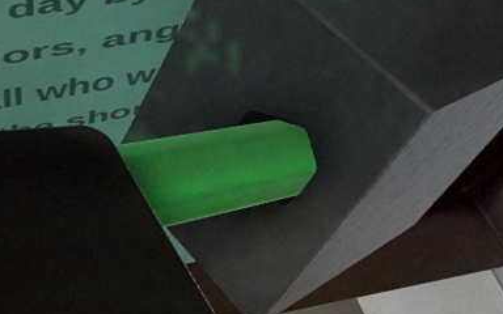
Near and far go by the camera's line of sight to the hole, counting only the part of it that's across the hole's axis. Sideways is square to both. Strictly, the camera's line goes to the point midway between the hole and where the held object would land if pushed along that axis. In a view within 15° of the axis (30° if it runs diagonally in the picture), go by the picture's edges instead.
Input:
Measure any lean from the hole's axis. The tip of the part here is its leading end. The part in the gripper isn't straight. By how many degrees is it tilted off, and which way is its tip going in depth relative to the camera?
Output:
5°, tip toward the camera

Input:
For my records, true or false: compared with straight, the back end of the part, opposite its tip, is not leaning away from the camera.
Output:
False

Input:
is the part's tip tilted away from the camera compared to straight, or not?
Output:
no

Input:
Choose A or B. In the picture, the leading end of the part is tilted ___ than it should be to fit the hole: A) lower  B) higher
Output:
A

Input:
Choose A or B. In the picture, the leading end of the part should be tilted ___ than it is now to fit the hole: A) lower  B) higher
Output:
B

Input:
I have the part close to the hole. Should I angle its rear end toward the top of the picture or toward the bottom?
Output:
Bottom

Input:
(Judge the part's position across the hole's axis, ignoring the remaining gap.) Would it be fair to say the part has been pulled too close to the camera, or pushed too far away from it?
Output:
pulled

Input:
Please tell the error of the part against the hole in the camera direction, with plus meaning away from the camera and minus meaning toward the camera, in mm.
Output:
-7.2 mm

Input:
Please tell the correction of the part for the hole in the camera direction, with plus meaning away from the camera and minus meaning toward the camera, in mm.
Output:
+7.2 mm
